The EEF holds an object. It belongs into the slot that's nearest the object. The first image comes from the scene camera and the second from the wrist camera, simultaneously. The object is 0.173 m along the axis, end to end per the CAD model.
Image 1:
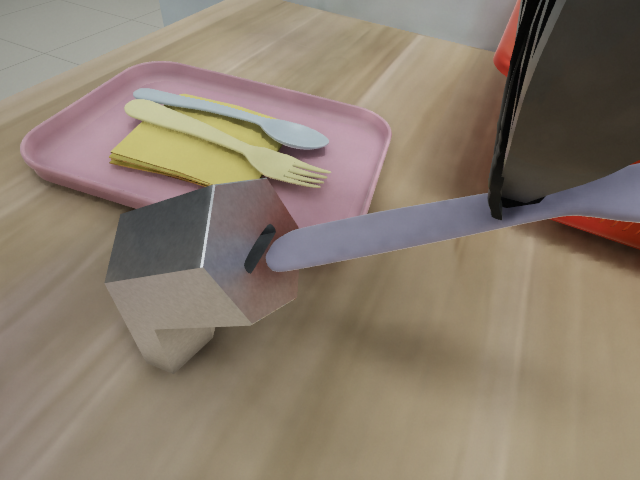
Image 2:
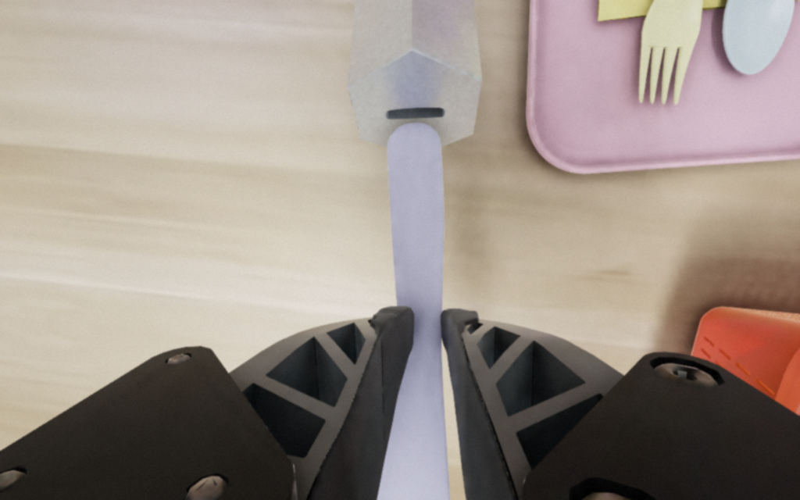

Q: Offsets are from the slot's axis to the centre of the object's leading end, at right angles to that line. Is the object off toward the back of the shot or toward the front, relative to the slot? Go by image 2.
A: Toward the back

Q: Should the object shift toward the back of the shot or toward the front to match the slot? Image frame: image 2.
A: Toward the front
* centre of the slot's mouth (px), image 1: (260, 246)
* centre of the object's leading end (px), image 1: (270, 251)
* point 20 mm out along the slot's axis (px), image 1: (307, 238)
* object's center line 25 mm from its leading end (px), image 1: (332, 240)
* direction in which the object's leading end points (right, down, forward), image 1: [-0.83, 0.15, 0.54]
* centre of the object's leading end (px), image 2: (414, 124)
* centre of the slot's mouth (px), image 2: (415, 113)
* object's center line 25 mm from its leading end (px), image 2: (414, 179)
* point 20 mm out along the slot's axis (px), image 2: (415, 156)
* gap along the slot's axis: 3 mm
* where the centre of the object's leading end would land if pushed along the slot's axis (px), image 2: (414, 118)
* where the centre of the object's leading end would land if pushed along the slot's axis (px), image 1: (263, 252)
